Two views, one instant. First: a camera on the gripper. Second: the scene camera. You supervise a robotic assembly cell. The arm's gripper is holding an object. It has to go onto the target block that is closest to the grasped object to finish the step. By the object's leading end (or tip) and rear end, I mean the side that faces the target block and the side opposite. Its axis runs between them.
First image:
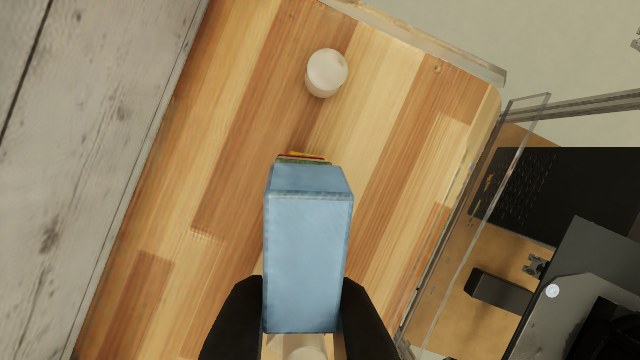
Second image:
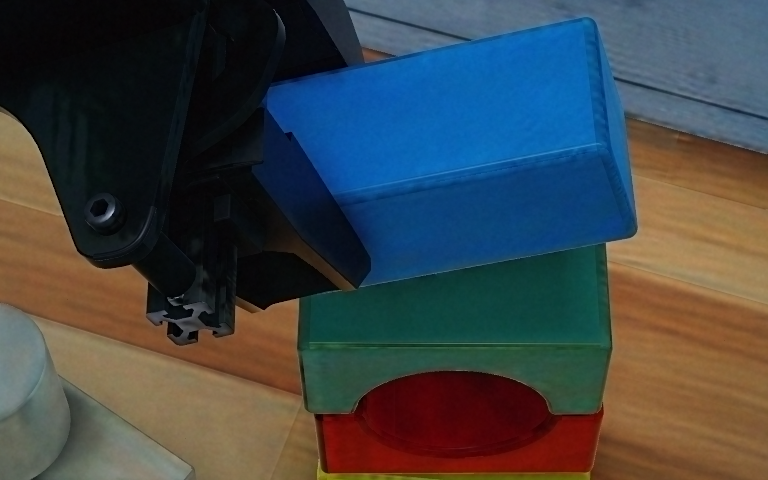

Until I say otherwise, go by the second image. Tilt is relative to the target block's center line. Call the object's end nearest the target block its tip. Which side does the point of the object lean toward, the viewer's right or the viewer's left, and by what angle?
The viewer's right, 16°
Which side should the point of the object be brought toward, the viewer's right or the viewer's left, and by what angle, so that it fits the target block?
The viewer's left, 16°
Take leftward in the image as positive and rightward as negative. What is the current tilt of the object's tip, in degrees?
-16°
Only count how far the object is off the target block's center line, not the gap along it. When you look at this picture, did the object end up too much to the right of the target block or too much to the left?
right
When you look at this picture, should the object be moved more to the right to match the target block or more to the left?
left
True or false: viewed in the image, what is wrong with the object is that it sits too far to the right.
True
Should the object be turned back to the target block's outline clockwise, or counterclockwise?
clockwise
